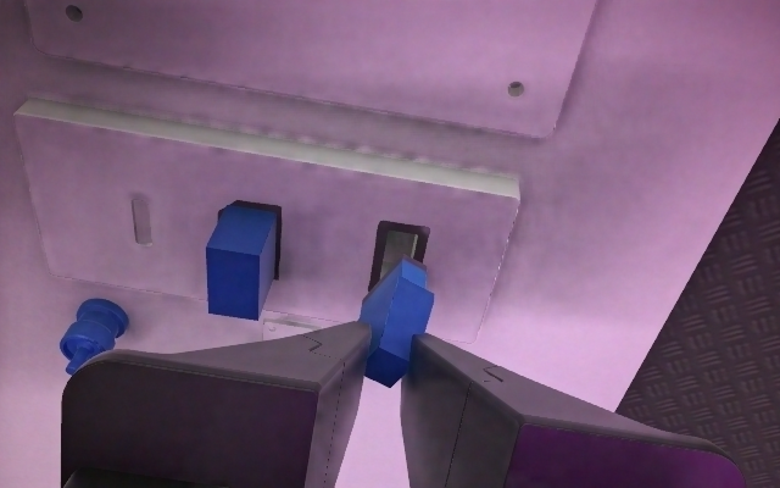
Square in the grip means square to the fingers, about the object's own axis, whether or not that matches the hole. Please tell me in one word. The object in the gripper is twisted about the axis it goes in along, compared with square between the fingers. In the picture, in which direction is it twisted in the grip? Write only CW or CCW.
CW
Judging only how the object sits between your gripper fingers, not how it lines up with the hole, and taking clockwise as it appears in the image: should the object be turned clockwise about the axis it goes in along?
No
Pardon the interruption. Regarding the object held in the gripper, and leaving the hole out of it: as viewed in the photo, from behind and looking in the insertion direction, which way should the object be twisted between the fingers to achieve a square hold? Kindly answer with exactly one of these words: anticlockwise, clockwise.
anticlockwise
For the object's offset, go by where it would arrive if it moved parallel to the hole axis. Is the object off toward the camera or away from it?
toward
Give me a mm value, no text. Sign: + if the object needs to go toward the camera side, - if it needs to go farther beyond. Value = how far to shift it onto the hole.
-1.8
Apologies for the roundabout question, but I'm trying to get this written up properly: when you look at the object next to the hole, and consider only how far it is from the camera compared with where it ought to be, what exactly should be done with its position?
Move it farther from the camera
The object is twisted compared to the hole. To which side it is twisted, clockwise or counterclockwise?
Clockwise
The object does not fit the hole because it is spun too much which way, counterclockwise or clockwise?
clockwise
